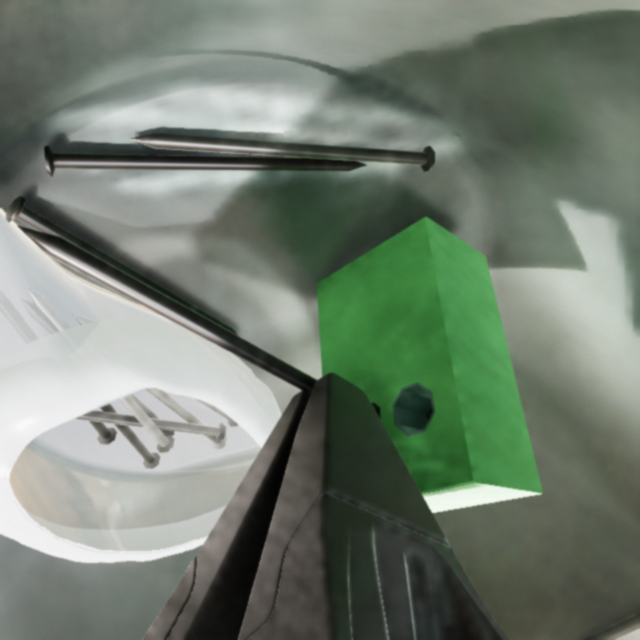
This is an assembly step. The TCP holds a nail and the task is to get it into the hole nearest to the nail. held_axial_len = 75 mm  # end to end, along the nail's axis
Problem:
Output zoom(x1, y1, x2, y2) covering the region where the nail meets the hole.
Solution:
zoom(280, 300, 520, 540)
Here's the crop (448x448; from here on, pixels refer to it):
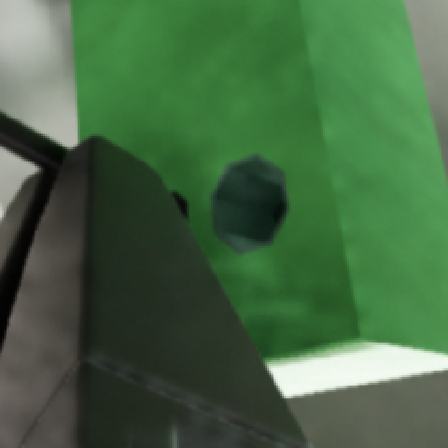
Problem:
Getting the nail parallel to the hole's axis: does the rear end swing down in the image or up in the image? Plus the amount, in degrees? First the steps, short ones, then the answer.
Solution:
Leading end at (171, 221)
20 mm back along its center line: (43, 152)
If it were straight, that would be at (40, 189)
The difference has a component of 36.8 px up in the image
At about 9.76 px/mm, that's 36.8 / 9.76 = 3.8 mm
Its rear end leans asin(3.8 / 20) = 11° that way, so its leading end points down in the image
Answer: 11° down
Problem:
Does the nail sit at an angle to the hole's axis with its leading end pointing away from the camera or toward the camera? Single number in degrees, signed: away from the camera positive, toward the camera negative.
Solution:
-4
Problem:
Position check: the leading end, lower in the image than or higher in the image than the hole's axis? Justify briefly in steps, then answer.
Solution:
Leading end at (171, 221), hole at (248, 203)
Gap along the axis ≈ 13.3 mm
Pushed straight in, it lands at (242, 239)
Its miss has a component of 35.9 px down in the image
Scale that way ≈ 8.14 px/mm
Offset = 35.9 / 8.14 = 4.4 mm
Answer: Lower
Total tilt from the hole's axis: 12°
